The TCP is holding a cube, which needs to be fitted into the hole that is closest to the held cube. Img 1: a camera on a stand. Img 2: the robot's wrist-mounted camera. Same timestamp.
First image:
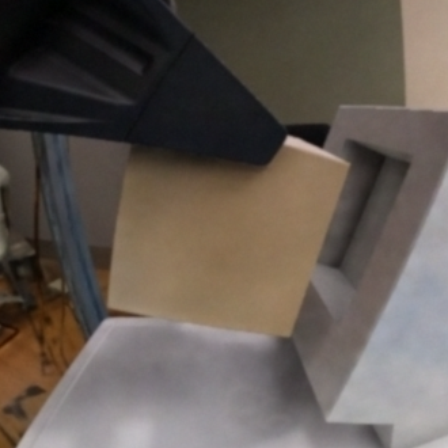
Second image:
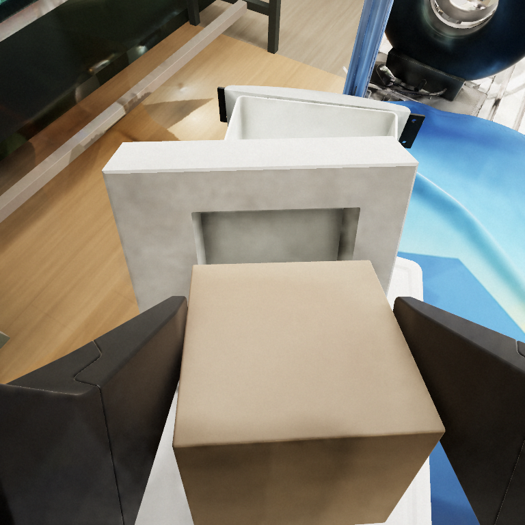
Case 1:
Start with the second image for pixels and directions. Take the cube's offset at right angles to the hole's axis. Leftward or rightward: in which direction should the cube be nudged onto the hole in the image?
Rightward

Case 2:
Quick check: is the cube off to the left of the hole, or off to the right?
It's off to the left.

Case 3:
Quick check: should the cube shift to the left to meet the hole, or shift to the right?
It should shift to the right.

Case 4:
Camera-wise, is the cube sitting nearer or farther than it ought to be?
farther

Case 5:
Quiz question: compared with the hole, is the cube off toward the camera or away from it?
Away from it

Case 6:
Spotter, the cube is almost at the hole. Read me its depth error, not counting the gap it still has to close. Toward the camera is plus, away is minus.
-8.3 mm

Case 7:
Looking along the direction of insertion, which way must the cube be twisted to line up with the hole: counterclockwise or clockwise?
counterclockwise

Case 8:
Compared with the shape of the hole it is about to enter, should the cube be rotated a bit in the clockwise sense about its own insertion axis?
No

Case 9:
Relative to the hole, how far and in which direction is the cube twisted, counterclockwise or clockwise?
It's twisted 2° clockwise.

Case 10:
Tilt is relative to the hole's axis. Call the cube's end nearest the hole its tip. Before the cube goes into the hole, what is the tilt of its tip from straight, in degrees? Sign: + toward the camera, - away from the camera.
+4°

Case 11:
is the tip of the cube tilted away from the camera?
no
